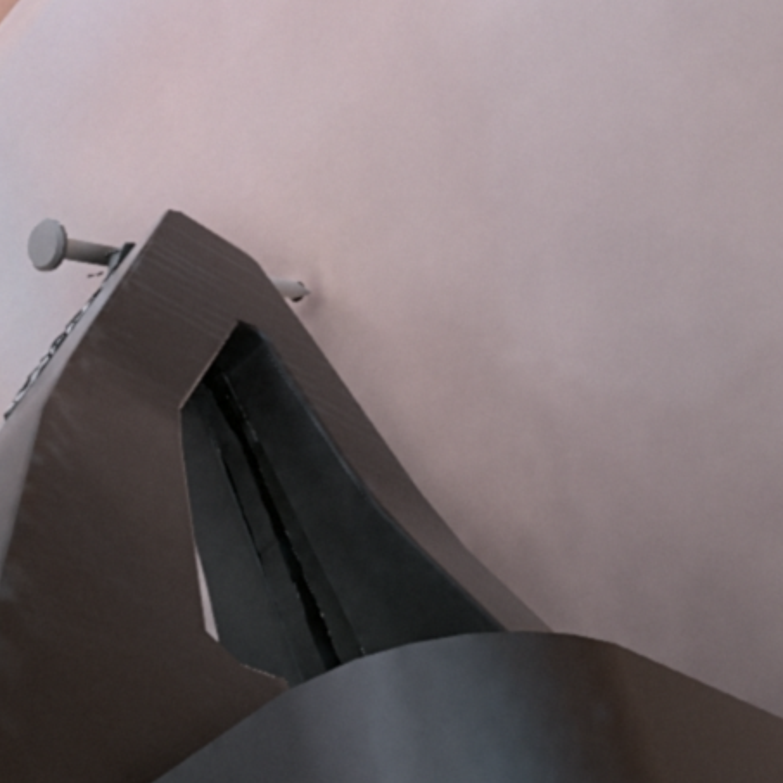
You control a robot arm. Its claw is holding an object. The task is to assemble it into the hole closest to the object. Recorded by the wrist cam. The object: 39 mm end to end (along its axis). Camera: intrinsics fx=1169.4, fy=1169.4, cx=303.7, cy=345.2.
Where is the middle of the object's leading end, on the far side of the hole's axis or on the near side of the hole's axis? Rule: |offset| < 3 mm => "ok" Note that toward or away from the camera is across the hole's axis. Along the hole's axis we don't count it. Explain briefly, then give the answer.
Leading end at (309, 292), hole at (296, 291)
Gap along the axis ≈ 0.5 mm
Pushed straight in, it lands at (311, 293)
Its miss has a component of 15.6 px to the near side
Scale that way ≈ 6.89 px/mm
Offset = 15.6 / 6.89 = 2.3 mm
Answer: ok
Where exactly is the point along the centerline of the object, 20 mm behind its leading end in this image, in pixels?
(187, 270)
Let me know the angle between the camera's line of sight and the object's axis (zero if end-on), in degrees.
38°
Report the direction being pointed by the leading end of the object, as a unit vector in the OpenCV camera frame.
[0.62, 0.07, 0.78]
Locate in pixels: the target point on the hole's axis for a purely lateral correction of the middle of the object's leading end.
(293, 291)
